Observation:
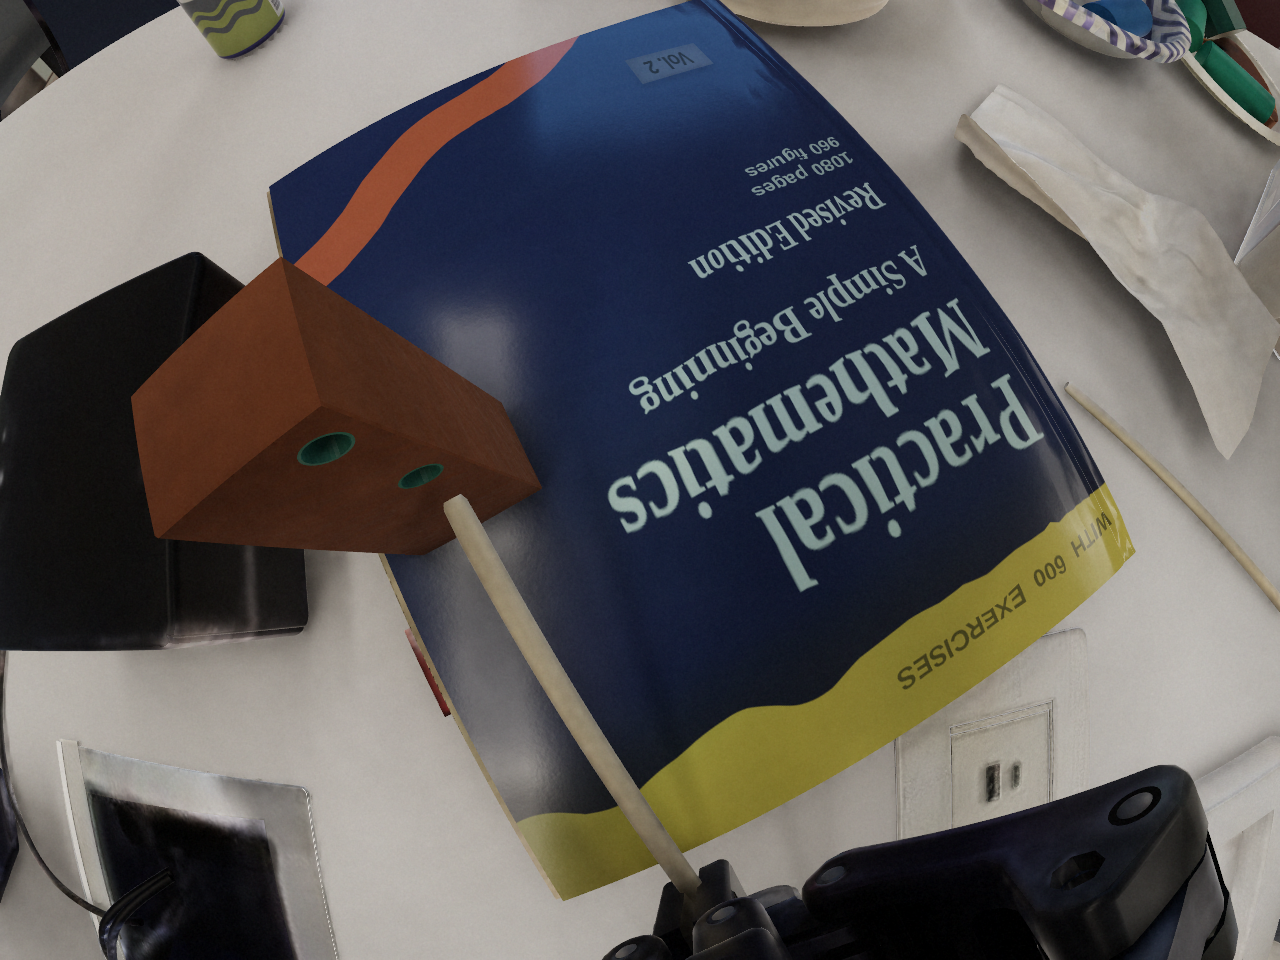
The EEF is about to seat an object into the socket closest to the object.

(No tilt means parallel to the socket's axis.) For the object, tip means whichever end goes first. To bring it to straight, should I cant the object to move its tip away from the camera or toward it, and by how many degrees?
Tip away from the camera, 17°
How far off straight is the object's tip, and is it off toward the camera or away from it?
17°, toward the camera
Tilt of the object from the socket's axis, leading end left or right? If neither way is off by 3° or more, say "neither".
left
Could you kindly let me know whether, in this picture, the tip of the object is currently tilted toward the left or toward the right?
The tip is tilted toward the left.
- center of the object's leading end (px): (452, 498)
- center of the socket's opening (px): (420, 476)
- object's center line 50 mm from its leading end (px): (593, 743)
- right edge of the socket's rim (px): (440, 467)
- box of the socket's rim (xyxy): [400, 465, 440, 487]
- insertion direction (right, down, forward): [-0.46, -0.87, 0.20]
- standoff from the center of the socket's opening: 6 mm
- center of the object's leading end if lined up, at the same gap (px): (433, 507)
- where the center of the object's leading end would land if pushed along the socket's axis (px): (438, 467)
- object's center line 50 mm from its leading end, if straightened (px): (589, 776)
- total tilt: 17°
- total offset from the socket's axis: 3 mm
